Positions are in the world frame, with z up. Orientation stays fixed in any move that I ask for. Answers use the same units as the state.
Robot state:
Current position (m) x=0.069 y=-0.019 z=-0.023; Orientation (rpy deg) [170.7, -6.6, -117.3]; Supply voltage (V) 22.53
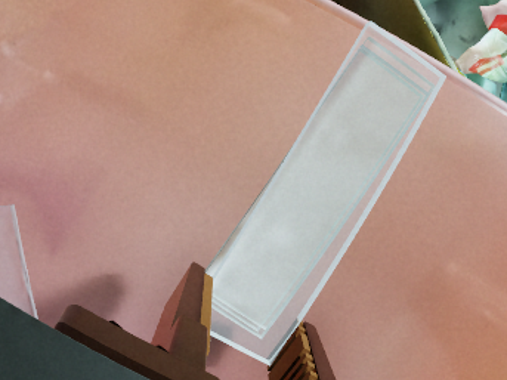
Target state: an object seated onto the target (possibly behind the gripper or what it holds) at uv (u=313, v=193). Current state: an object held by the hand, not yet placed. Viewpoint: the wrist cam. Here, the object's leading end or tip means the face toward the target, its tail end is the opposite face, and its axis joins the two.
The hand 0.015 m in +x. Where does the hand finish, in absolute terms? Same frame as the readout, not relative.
x=0.084 y=-0.019 z=-0.023
